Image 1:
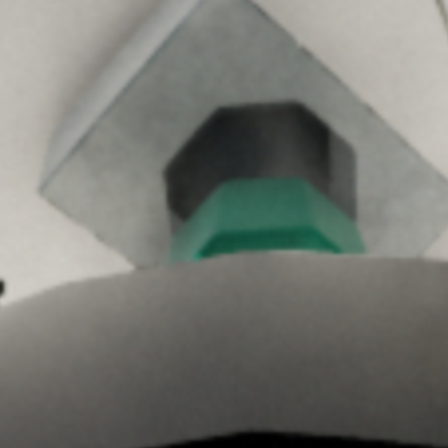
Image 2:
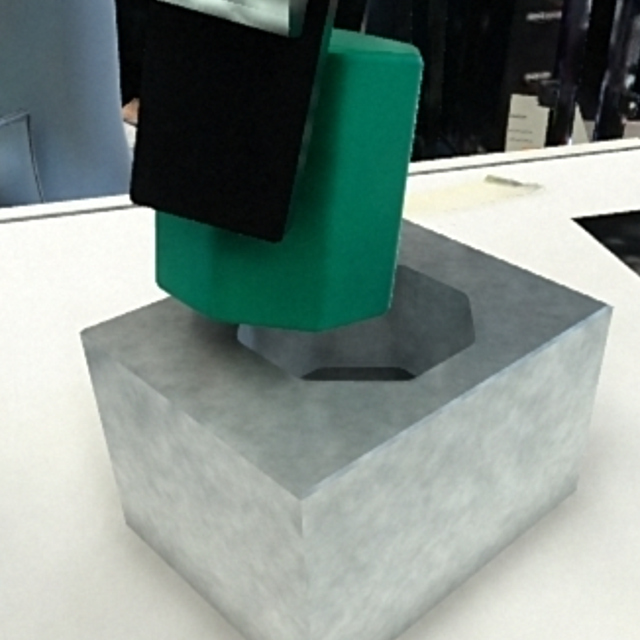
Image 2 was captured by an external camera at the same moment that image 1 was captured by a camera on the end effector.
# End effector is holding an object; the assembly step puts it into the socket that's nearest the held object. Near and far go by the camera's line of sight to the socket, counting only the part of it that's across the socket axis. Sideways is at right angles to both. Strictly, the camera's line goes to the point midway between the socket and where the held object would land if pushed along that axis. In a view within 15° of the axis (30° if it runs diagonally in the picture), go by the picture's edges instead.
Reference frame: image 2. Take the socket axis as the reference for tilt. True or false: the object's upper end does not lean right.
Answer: false

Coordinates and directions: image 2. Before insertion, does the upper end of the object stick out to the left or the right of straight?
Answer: right

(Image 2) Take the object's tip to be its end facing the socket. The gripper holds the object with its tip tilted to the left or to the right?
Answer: The tip is tilted to the left.

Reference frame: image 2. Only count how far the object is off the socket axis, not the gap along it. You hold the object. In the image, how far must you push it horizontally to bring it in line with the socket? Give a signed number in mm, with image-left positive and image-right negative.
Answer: -13.6 mm

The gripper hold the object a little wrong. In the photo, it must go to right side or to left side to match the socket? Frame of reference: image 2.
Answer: Right side

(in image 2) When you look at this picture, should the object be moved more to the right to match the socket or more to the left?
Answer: right

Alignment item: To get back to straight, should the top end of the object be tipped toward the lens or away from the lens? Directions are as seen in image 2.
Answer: The top end should be tipped 7° toward the lens.

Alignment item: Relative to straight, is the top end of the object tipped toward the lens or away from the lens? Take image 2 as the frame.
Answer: The top end is tipped 7° away from the lens.

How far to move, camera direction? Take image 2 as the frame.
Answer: 1.8 mm toward the camera.

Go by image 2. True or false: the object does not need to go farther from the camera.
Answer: True
